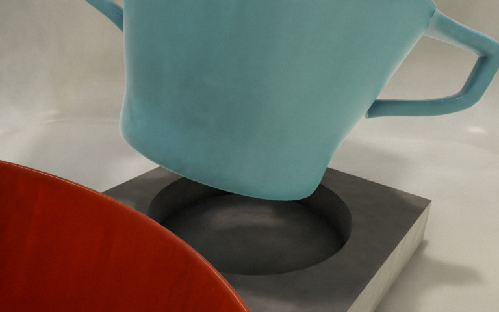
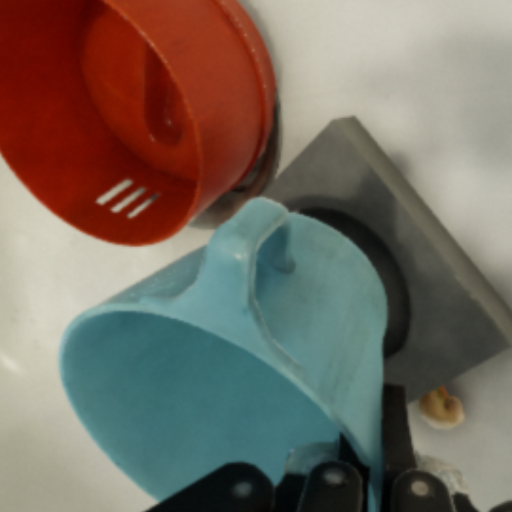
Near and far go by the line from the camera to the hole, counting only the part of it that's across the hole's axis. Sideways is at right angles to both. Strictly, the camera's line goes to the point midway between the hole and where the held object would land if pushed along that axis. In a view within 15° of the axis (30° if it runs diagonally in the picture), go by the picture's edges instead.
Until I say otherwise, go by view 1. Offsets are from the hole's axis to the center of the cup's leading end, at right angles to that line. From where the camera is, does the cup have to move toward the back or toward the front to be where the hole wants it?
back
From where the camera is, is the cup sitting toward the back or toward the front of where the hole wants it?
front
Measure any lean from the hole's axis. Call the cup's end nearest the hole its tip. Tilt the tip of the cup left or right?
Right
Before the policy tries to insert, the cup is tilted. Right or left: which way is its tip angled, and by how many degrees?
Left, 16.7 degrees
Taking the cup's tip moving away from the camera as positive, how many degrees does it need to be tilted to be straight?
11.0°
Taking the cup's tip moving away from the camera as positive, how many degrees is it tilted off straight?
-11.0°
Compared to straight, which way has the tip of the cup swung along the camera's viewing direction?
Toward the camera
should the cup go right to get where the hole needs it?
yes
